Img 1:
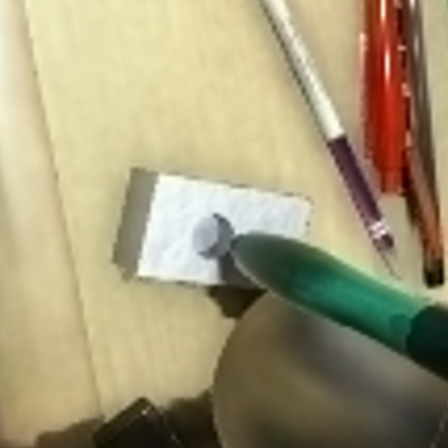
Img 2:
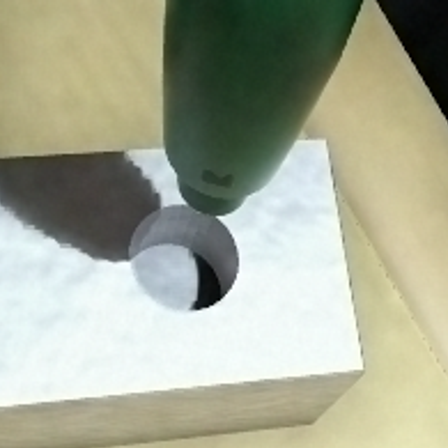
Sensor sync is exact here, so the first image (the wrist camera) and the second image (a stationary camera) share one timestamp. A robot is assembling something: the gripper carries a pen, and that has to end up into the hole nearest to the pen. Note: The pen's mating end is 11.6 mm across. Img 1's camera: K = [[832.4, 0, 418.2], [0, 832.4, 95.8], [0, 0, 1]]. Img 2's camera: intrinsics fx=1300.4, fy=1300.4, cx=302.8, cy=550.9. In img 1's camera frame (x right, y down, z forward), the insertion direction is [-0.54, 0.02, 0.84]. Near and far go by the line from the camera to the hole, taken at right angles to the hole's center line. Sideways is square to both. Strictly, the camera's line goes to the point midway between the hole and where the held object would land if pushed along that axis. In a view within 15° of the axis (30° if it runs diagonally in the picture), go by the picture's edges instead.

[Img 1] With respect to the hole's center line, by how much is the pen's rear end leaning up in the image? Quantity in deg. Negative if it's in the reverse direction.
-2
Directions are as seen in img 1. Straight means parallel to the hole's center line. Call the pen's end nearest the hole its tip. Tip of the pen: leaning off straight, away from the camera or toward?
Toward
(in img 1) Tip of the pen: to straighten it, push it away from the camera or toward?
Away
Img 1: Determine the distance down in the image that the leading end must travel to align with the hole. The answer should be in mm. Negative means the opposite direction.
0
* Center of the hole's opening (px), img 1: (213, 236)
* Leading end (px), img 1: (240, 245)
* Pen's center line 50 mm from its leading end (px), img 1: (329, 287)
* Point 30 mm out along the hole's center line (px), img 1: (252, 251)
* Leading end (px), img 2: (211, 187)
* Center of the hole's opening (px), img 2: (184, 257)
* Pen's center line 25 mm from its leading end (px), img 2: (248, 50)
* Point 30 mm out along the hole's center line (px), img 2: (227, 144)
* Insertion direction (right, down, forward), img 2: [-0.22, 0.12, 0.97]
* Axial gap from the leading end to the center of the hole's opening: 21 mm
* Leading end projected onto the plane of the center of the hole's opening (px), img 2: (184, 260)
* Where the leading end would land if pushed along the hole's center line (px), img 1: (213, 235)
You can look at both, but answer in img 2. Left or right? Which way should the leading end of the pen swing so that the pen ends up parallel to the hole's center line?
Left
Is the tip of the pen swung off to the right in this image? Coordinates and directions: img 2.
Yes.
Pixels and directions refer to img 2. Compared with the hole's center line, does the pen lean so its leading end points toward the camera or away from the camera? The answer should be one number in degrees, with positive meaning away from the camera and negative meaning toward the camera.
-1
